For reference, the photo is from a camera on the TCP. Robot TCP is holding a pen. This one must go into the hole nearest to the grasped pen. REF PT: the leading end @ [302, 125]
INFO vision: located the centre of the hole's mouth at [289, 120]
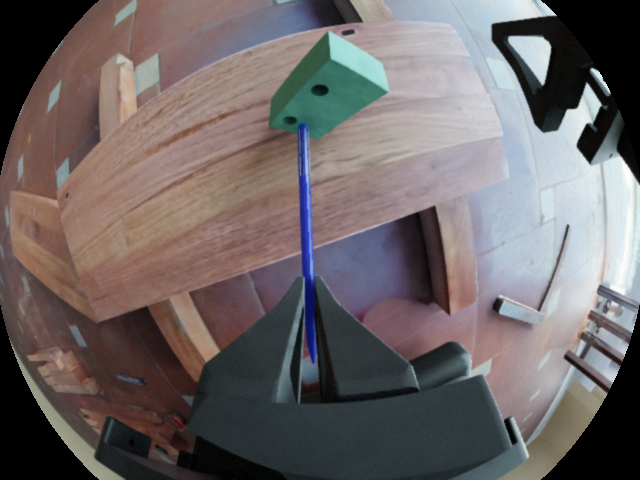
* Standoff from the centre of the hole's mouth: 2.6 mm
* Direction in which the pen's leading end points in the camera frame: [-0.05, -0.99, 0.12]
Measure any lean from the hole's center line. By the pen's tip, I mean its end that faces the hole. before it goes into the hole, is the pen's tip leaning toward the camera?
no
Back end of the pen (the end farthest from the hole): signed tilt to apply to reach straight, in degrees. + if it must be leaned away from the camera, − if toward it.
2.2°
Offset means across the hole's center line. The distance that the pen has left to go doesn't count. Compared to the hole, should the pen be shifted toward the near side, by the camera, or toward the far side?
Toward the near side, 2.3 mm.
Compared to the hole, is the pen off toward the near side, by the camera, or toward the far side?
Toward the far side, 2.3 mm.
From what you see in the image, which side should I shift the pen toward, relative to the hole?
The left
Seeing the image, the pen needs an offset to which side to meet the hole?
The left
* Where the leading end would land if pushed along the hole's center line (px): [302, 122]
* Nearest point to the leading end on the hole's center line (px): [289, 123]
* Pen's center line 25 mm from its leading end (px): [303, 159]
